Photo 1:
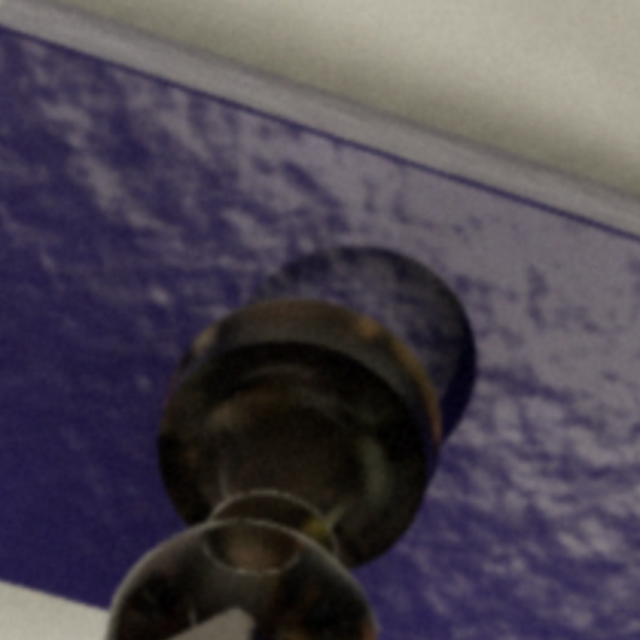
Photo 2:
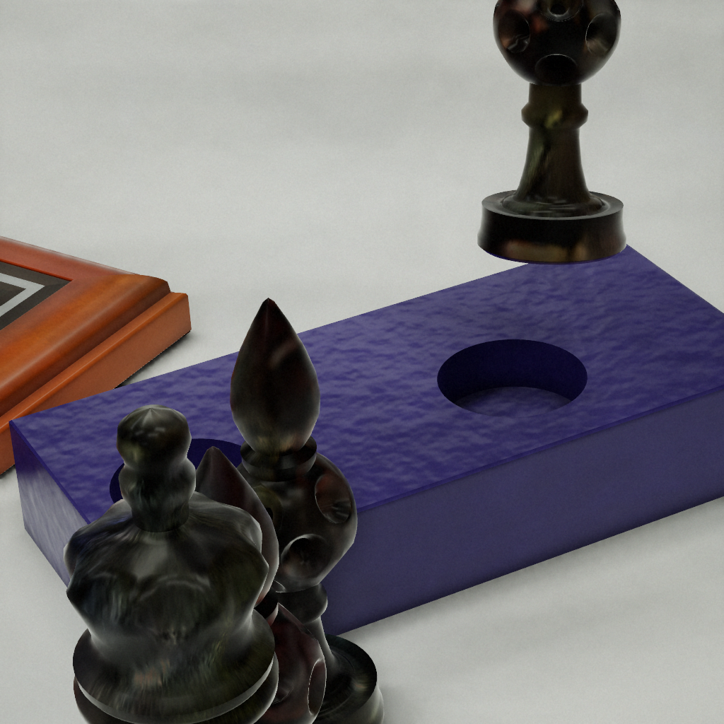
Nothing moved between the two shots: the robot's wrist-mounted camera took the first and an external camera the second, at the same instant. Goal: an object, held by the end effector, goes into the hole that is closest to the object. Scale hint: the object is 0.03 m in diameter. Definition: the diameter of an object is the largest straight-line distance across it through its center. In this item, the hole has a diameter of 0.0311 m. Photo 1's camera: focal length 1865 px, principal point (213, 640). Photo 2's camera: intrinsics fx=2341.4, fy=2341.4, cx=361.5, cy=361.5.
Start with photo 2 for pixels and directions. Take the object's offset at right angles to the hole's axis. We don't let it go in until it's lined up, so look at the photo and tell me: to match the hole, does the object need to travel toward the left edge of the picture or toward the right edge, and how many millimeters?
Toward the left edge, 8.4 mm
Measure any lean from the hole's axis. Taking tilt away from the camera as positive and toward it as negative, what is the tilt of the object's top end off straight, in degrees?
+14°
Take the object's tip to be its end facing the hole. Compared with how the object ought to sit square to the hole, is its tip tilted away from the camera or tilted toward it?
Toward it
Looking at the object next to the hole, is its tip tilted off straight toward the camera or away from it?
Its tip is tilted off toward the camera.
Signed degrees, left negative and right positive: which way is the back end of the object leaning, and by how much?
+2°
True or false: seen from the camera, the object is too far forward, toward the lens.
False
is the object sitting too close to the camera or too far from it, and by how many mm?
too far from the camera, 2.9 mm
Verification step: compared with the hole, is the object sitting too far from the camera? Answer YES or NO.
YES
